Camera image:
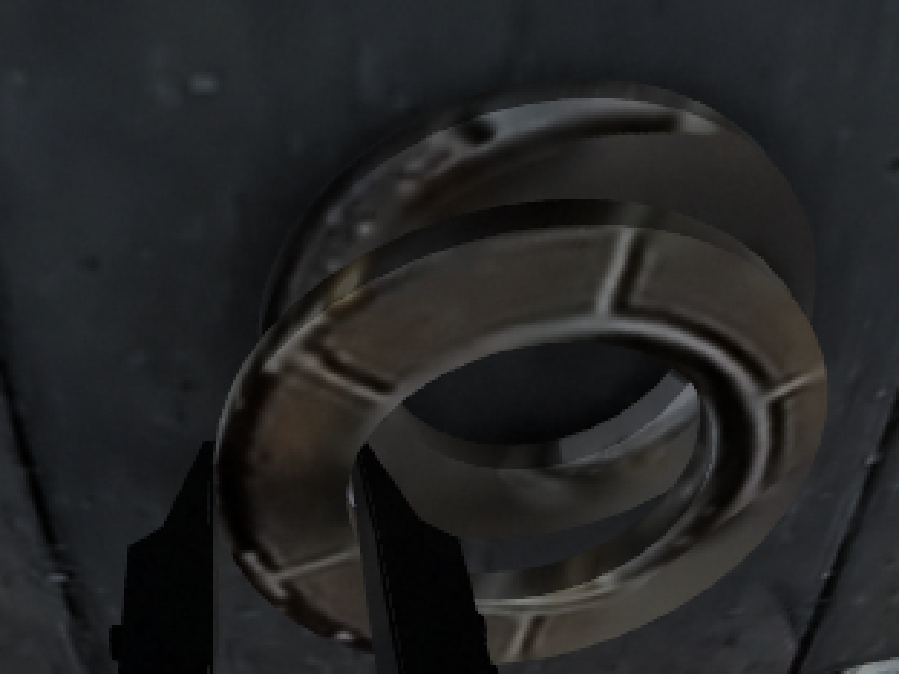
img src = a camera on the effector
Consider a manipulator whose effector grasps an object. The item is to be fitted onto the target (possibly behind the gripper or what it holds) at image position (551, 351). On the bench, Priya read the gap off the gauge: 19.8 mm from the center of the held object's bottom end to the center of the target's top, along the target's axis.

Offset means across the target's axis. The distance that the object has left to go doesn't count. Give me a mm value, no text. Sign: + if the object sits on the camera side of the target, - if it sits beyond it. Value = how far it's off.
-3.0
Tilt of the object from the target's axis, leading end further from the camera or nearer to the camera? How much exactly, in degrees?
further, 1°
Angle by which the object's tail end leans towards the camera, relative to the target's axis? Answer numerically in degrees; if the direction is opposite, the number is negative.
1
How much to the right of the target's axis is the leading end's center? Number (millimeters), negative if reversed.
-9.8
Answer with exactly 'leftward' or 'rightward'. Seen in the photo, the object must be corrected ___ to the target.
rightward
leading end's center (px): (526,456)
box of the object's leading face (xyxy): [216, 199, 812, 638]
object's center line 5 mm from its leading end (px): (532,477)
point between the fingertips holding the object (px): (283,449)
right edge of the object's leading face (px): (811,356)
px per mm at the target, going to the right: 5.6
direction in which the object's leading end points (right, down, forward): [-0.16, -0.46, 0.88]
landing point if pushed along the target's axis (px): (503,379)
